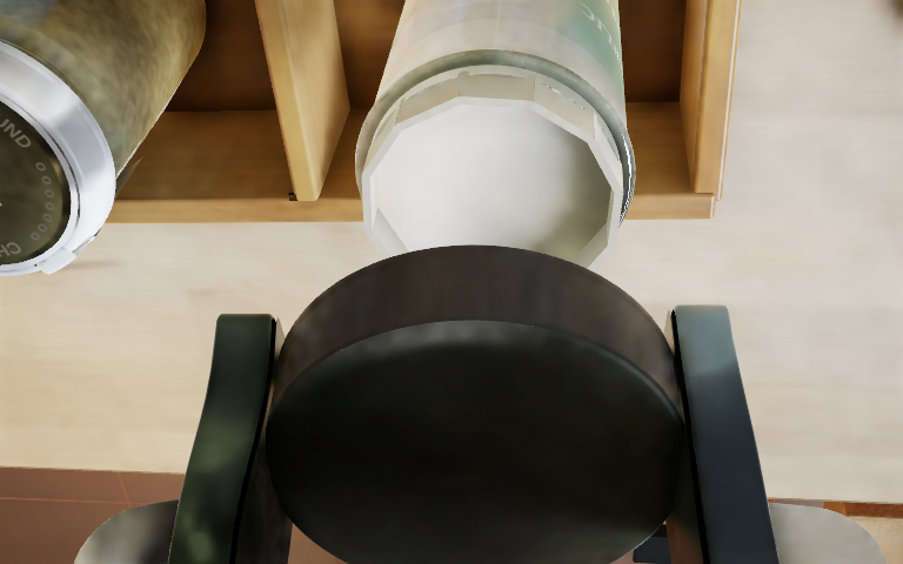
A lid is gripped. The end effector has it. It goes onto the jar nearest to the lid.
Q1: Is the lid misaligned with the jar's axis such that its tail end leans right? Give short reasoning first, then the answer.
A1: Leading end at [475, 399]
10 mm back along its center line: [474, 461]
If it were straight, that would be at [469, 459]
The difference has a component of 5.4 px right
At about 8.45 px/mm, that's 5.4 / 8.45 = 0.6 mm
Its tail end leans asin(0.6 / 10) = 3° that way, so its leading end points left
Answer: yes

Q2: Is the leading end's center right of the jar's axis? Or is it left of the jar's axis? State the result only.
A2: right

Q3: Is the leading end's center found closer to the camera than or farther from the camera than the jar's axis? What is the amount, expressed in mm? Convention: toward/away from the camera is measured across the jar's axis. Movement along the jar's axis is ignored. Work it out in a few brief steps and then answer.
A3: Leading end at [475, 399], jar at [490, 212]
Gap along the axis ≈ 50.8 mm
Pushed straight on, it lands at [498, 175]
Its miss has a component of 37.9 px closer to the camera
Scale that way ≈ 5.02 px/mm
Offset = 37.9 / 5.02 = 7.5 mm
Answer: 7.5 mm closer

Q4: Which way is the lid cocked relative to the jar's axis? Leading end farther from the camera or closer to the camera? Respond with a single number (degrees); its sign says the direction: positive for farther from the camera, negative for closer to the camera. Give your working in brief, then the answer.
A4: If it were straight, the lid would be seen about 46° from end-on
It's seen about 47° from end-on
Its tail end leans 47 - 46 = 1° farther from the camera, so its leading end points closer to the camera
Answer: -1

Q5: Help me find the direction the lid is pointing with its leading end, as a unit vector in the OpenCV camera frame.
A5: [0.03, -0.66, 0.75]
